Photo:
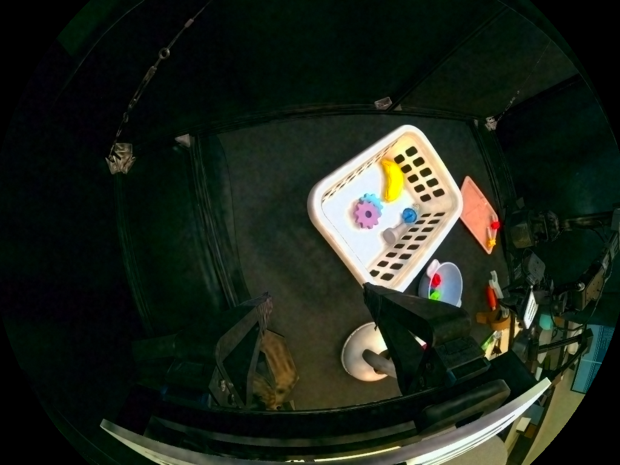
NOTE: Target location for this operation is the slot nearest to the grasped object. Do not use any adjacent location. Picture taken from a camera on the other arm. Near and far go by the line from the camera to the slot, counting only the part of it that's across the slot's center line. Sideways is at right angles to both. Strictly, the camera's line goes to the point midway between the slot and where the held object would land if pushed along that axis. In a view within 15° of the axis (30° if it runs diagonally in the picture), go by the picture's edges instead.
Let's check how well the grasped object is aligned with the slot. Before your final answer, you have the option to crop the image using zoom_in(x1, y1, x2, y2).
zoom_in(450, 250, 550, 350)
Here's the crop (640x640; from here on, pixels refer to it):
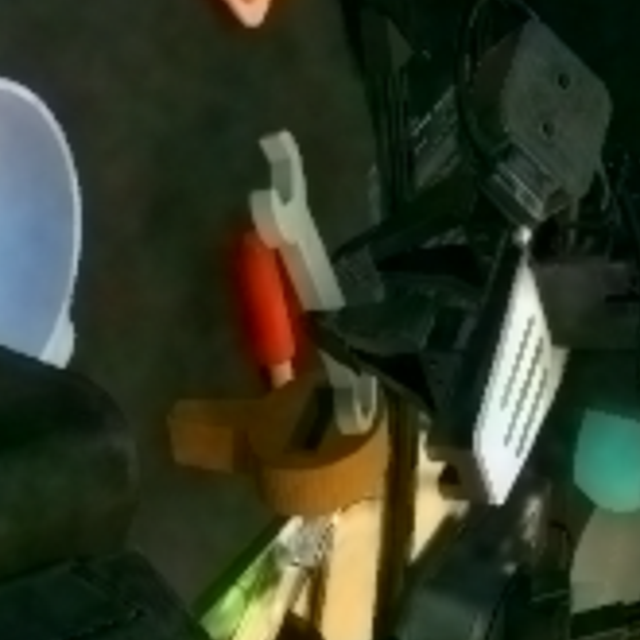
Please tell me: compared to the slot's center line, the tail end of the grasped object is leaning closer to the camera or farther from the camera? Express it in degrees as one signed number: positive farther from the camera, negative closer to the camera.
-13
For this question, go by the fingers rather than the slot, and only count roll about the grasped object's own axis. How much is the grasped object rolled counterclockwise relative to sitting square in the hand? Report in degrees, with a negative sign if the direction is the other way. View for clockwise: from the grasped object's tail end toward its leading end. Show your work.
Across its leading end, its midline runs from (354, 414) to (374, 412)
Square in the fingers, that would run from (355, 412) to (374, 414)
So it's rolled about 15° counterclockwise
Answer: +15
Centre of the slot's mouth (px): (315, 417)
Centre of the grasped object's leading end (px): (364, 413)
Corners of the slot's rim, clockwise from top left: (315, 386), (343, 387), (315, 450), (286, 448)
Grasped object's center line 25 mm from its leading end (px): (352, 380)
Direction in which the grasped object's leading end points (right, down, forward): [0.67, 0.74, 0.07]
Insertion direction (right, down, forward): [0.45, 0.89, 0.03]
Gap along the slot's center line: 7.1 mm
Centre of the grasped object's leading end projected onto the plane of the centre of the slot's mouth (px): (365, 425)
